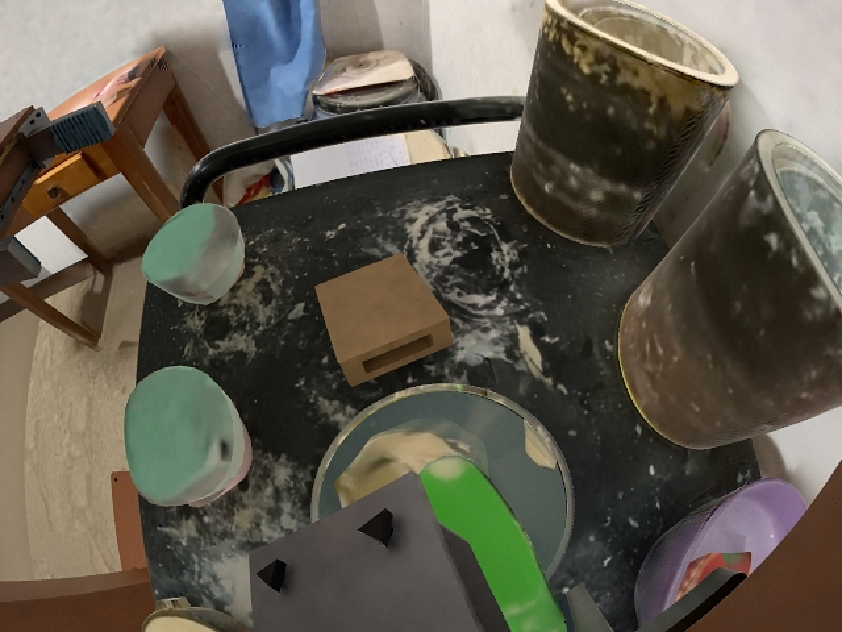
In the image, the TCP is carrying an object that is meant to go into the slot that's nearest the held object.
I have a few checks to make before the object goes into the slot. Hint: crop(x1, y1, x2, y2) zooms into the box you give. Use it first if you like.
crop(220, 182, 670, 632)
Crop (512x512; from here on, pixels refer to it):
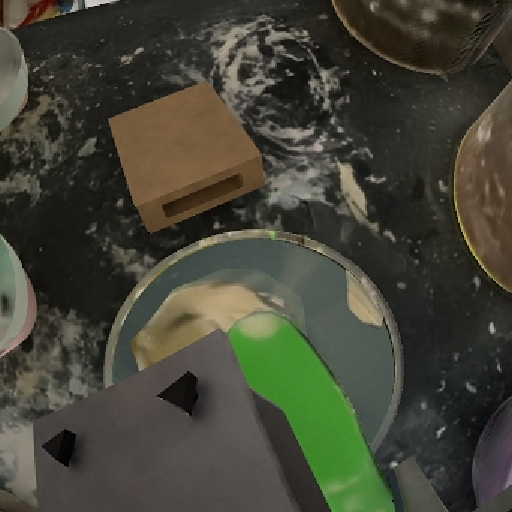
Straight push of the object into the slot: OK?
No. Tilt the object's rear end 8.9 deg to the near side, pivoting on its leading end. Roll it 15.3 deg counterclockwise, as seen from its rear end. Shift the object 4.8 mm right. Then slide it straight in.
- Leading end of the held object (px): (248, 314)
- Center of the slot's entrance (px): (203, 195)
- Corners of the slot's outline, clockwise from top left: (160, 205), (241, 172), (244, 186), (166, 218)
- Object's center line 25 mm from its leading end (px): (286, 384)
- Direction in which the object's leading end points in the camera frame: [-0.42, -0.67, 0.61]
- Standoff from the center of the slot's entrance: 53.6 mm
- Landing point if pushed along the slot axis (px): (192, 201)
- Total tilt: 8.9 deg
